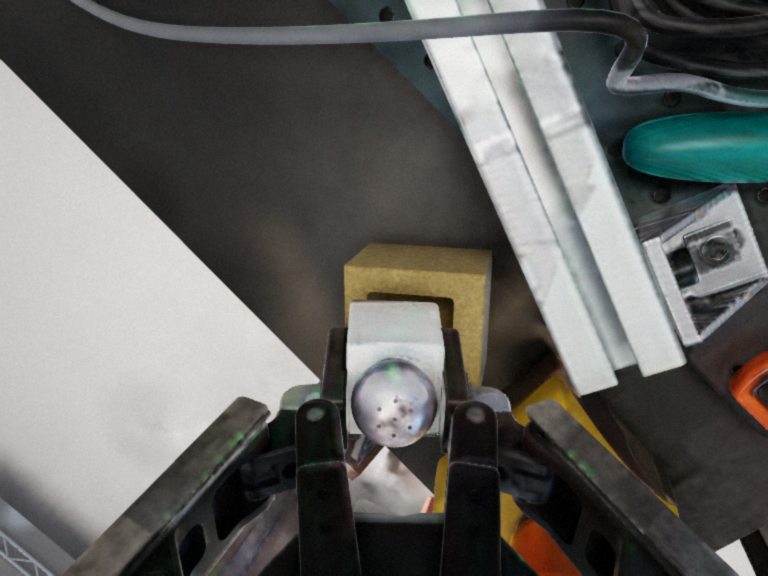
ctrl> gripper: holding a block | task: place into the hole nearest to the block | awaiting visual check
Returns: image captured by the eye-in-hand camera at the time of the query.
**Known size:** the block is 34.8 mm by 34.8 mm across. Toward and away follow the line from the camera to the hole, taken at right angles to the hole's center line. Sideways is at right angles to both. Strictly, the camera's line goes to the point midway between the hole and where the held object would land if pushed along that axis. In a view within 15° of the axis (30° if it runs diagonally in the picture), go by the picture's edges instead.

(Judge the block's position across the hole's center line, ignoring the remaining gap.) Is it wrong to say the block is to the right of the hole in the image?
Yes

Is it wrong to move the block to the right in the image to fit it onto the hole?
No

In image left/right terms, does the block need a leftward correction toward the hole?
No

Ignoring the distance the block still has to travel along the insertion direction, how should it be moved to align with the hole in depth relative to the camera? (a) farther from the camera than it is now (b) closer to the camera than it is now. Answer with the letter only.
b

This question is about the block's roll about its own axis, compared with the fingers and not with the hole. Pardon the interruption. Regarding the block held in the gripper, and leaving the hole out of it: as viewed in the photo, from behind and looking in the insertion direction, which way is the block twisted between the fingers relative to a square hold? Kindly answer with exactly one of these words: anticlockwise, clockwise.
clockwise

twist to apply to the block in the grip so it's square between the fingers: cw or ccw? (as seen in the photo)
ccw

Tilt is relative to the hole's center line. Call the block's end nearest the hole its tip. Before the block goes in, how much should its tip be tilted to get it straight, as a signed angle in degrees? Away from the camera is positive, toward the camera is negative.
-13°

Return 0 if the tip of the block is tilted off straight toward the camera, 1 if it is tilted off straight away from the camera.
1

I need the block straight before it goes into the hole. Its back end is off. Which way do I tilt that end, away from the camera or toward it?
Away from the camera.

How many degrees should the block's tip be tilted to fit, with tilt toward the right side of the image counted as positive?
8°
